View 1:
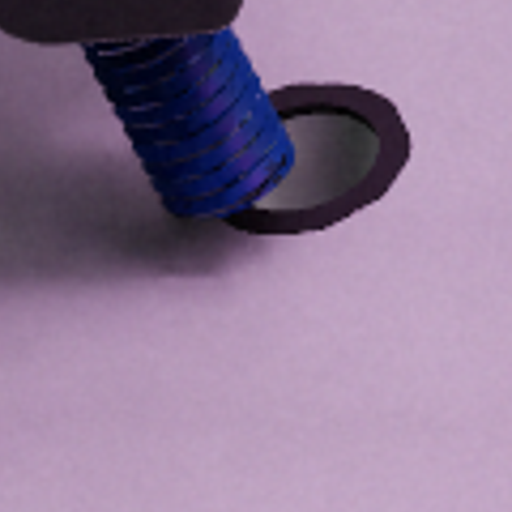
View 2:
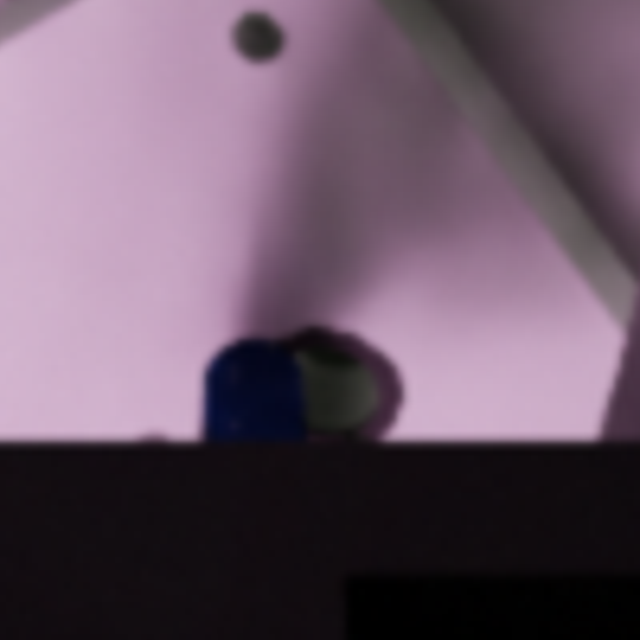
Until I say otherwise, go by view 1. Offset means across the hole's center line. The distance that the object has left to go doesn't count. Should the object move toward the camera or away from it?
away

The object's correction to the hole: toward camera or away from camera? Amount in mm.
Away from camera, 5 mm.

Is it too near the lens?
Yes

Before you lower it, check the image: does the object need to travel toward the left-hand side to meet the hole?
No

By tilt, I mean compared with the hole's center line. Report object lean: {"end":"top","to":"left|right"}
{"end":"top","to":"left"}

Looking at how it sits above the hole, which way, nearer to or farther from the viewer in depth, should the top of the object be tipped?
Toward the viewer

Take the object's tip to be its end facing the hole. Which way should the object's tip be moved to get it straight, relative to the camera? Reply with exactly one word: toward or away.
away
